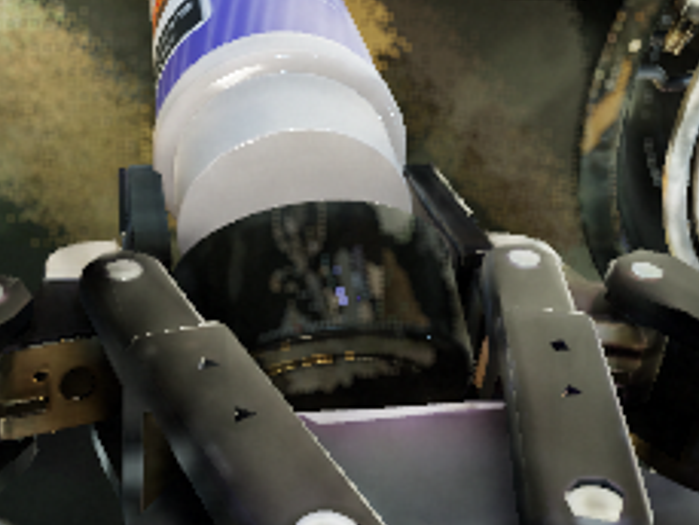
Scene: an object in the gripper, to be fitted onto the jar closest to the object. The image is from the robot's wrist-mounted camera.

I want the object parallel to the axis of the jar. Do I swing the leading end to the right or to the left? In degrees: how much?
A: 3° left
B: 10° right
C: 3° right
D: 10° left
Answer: A
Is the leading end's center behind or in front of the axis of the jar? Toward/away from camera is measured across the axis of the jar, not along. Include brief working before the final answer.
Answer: Leading end at [309, 285], jar at [296, 231]
Gap along the axis ≈ 7.9 mm
Pushed straight on, it lands at [302, 252]
Its miss has a component of 22.0 px away from the viewer
Scale that way ≈ 4.72 px/mm
Offset = 22.0 / 4.72 = 4.7 mm
So: Behind
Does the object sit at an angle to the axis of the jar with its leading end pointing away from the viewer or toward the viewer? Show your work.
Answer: If it were straight, the object would be seen about 43° from end-on
It's seen about 59° from end-on
Its tail end leans 59 - 43 = 16° away from the viewer, so its leading end points toward the viewer
So: Toward
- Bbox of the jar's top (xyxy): [176, 130, 412, 317]
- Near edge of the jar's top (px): [274, 133]
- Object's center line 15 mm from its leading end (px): [321, 370]
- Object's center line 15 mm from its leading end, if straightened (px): [324, 354]
